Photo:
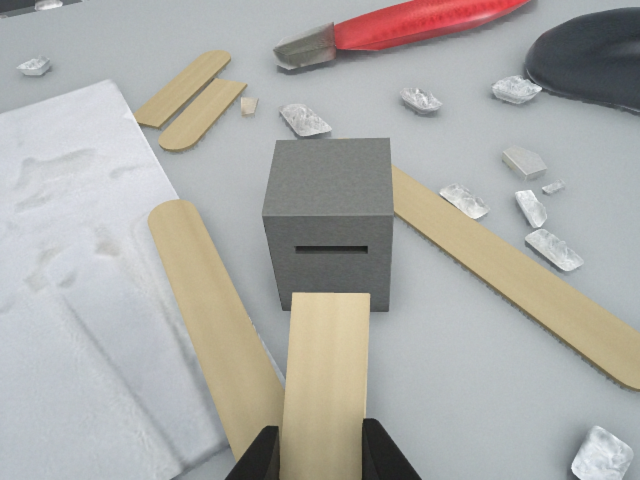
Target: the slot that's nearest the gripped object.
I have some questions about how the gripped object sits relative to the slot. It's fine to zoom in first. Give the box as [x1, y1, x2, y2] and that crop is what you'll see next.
[140, 90, 530, 480]
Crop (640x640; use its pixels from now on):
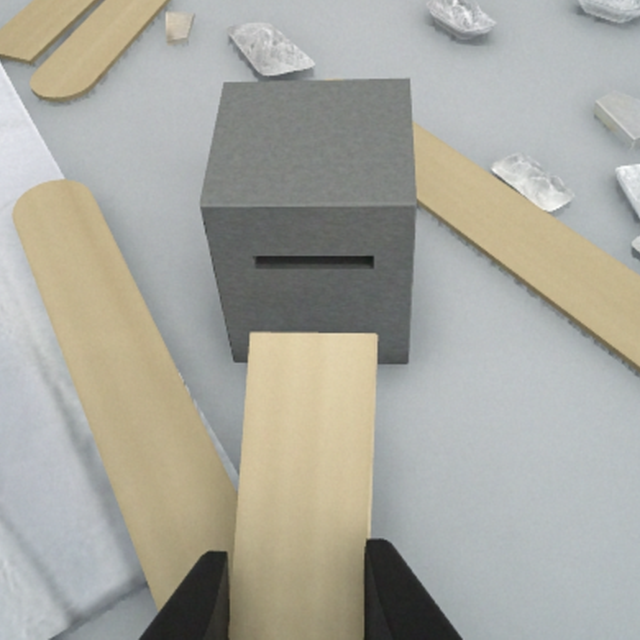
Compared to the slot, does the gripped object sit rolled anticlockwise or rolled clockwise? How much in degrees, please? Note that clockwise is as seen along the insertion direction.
Anticlockwise, 14 degrees
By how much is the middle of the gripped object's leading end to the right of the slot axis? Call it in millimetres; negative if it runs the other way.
+0.5
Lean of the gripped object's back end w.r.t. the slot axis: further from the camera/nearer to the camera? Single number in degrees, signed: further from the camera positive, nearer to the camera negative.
+29
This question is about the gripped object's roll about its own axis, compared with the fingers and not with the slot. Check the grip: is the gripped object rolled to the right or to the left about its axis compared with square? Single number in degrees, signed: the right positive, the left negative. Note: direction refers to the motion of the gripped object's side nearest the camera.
-20
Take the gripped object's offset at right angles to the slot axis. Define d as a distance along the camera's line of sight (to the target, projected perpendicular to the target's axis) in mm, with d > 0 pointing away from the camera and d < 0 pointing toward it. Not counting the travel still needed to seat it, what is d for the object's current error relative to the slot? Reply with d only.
-10.8
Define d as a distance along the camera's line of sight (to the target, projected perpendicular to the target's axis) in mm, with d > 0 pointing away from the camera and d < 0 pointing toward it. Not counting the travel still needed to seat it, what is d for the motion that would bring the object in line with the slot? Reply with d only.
10.8
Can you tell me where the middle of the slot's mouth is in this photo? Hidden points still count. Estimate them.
(313, 262)
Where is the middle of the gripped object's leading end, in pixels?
(312, 333)
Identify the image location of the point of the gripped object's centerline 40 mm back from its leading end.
(295, 632)
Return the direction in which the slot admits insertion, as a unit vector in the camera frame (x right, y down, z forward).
[0.06, -0.73, 0.68]
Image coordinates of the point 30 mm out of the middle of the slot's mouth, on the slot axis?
(304, 413)
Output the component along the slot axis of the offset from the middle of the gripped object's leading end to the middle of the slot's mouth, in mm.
23.3 mm
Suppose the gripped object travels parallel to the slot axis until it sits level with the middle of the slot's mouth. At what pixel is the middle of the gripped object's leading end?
(319, 218)
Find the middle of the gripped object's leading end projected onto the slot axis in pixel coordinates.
(306, 375)
